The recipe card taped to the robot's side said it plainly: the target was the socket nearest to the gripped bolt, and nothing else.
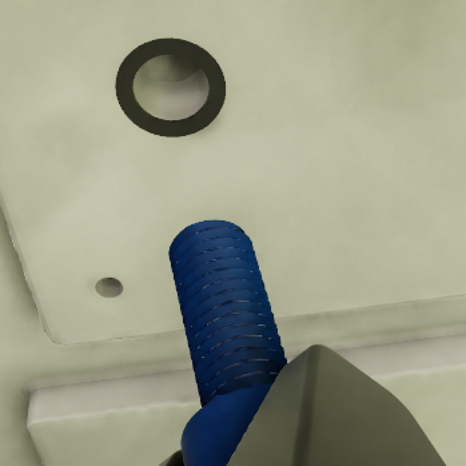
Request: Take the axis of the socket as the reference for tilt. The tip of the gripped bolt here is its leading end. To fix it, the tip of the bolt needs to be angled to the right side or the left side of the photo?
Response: It needs to be angled to the right side.
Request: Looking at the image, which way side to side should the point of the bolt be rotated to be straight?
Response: Right
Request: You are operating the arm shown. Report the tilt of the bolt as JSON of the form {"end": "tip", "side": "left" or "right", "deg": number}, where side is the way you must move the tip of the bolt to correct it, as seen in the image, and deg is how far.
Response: {"end": "tip", "side": "right", "deg": 7}
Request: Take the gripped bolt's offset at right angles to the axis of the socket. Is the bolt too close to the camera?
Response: No.
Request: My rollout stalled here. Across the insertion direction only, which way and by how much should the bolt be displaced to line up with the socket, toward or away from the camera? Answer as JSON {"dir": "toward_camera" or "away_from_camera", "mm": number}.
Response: {"dir": "toward_camera", "mm": 1.6}
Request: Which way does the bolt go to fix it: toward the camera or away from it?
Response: Toward the camera, 1.6 mm.
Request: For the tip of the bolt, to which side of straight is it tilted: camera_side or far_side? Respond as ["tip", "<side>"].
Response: ["tip", "camera_side"]
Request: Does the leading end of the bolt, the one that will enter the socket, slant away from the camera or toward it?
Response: toward
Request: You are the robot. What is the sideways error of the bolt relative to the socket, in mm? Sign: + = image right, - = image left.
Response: +2.9 mm
